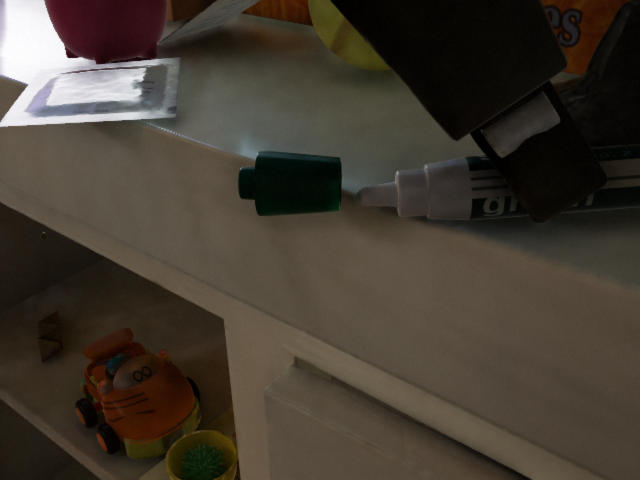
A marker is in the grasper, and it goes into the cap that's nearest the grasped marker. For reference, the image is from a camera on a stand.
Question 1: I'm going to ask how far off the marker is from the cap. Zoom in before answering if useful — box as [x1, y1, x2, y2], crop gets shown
[280, 130, 460, 310]
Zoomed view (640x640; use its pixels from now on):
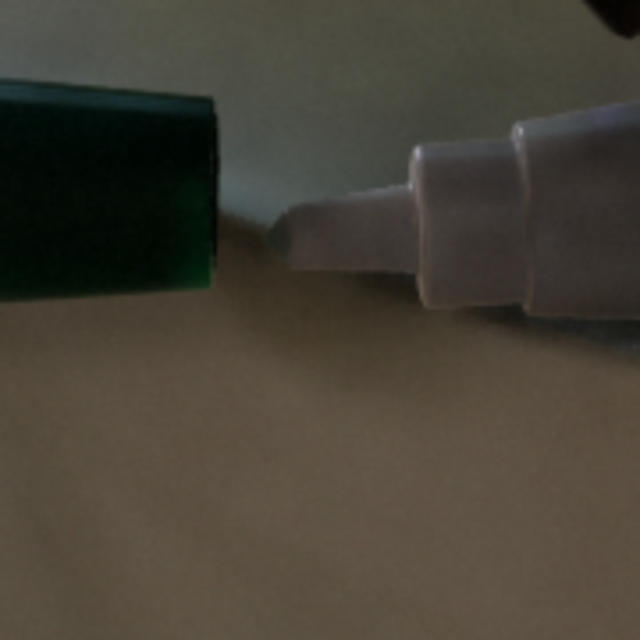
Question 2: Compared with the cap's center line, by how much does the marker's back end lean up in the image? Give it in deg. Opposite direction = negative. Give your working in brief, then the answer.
Leading end at (263, 239)
20 mm back along its center line: (519, 220)
If it were straight, that would be at (520, 243)
The difference has a component of 23.1 px up in the image
At about 12.86 px/mm, that's 23.1 / 12.86 = 1.8 mm
Its back end leans asin(1.8 / 20) = 5° that way, so its leading end points down in the image
=> 5
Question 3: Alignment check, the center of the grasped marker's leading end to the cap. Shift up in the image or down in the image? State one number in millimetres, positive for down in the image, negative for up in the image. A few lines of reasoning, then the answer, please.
Leading end at (263, 239), cap at (214, 193)
Gap along the axis ≈ 3.9 mm
Pushed straight in, it lands at (213, 238)
Its miss has a component of 44.8 px down in the image
Scale that way ≈ 12.73 px/mm
Offset = 44.8 / 12.73 = 3.5 mm
=> -3.5
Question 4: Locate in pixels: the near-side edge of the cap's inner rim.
(210, 192)
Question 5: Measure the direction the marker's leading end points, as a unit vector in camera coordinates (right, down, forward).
[-1.00, 0.07, 0.05]
